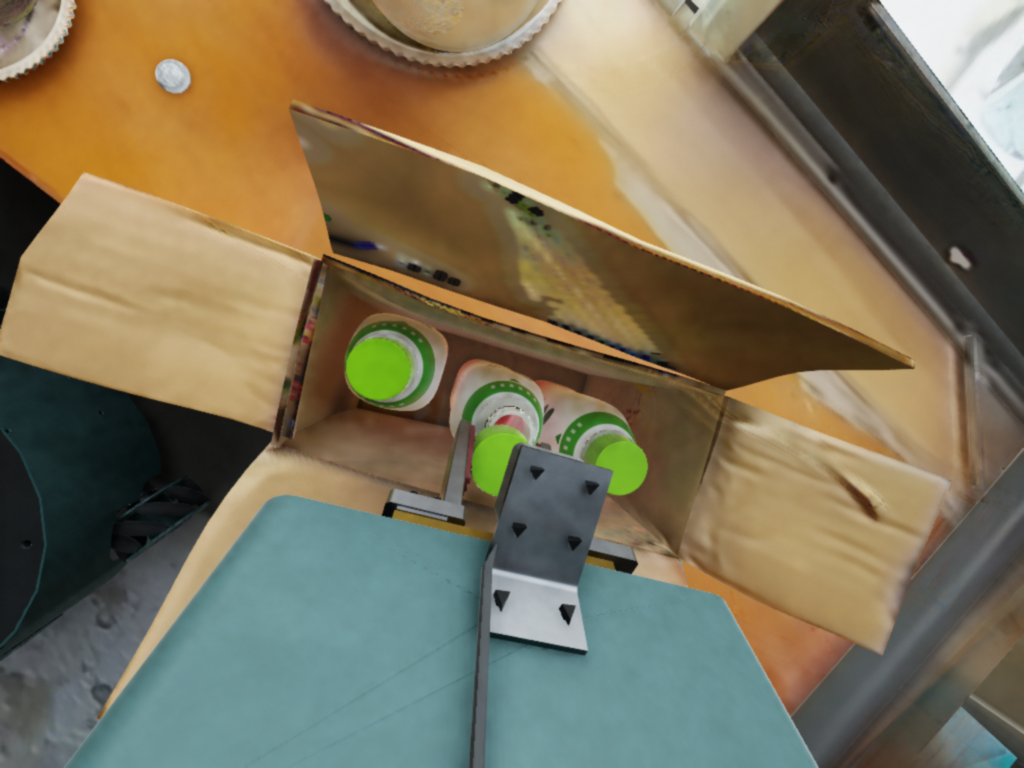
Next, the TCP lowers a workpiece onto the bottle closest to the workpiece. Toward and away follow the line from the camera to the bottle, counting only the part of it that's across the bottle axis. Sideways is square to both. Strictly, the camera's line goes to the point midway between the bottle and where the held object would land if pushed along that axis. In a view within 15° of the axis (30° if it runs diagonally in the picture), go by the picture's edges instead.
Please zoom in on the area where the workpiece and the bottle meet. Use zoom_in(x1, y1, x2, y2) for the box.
zoom_in(420, 370, 550, 500)
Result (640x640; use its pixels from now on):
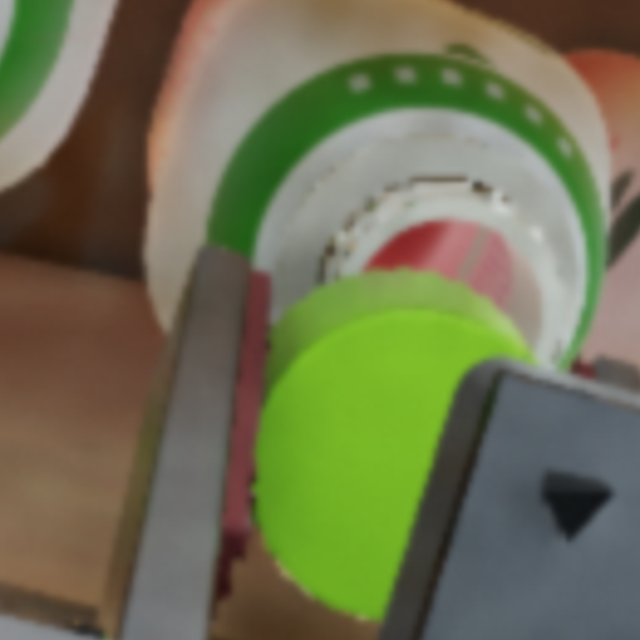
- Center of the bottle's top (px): [447, 315]
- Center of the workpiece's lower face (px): [391, 421]
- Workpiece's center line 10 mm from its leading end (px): [402, 449]
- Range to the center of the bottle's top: 21.8 cm
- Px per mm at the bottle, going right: 9.5
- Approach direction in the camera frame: [-0.14, -0.10, 0.99]
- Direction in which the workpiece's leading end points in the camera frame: [-0.14, -0.10, 0.99]
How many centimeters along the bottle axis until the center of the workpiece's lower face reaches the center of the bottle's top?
Unclear from nearly end-on: roughly 0.00 to 1.70 cm. A look from the side would help.
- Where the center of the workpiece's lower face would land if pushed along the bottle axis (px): [380, 396]
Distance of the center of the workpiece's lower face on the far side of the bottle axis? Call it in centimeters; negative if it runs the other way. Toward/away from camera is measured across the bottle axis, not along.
0.44
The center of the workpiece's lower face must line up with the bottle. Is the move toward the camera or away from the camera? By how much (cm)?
Toward, 0.44 cm
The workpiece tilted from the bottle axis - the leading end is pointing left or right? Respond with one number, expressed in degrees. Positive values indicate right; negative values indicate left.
0
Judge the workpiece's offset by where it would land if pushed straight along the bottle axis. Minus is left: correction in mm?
10.2 mm
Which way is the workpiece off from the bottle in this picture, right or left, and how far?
Left, 10.2 mm
